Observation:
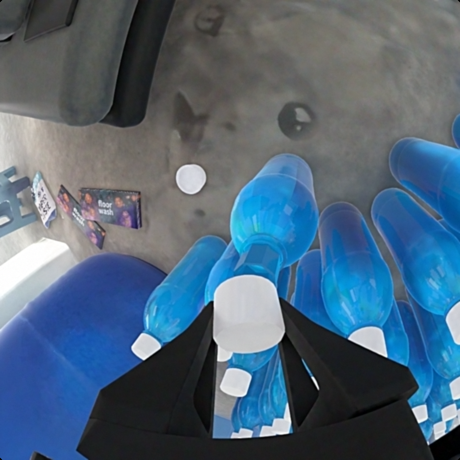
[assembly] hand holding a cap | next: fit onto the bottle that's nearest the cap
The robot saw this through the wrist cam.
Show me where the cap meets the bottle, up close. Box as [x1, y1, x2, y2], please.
[180, 230, 310, 360]
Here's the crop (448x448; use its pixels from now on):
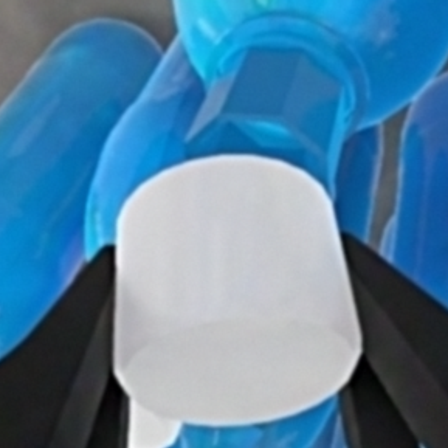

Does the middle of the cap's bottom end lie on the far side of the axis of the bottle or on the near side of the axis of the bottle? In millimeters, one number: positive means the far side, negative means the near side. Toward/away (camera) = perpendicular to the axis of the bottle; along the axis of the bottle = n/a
-4

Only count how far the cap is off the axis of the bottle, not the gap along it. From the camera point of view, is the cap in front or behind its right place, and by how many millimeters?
In front, 4 mm

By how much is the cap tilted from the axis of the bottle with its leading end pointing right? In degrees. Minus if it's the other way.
-20

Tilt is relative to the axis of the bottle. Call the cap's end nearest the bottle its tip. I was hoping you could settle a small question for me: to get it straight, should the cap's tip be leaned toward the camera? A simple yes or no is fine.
No

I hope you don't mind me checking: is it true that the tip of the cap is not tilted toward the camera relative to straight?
No

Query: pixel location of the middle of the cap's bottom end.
[225, 230]

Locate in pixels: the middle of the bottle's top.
[256, 173]

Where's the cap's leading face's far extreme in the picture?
[202, 291]

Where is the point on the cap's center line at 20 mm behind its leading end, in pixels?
[237, 351]

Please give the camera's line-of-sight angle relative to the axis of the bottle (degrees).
42°

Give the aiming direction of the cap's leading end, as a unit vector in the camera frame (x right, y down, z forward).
[-0.03, -0.55, 0.83]

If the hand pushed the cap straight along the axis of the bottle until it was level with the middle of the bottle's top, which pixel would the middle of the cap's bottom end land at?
[253, 155]
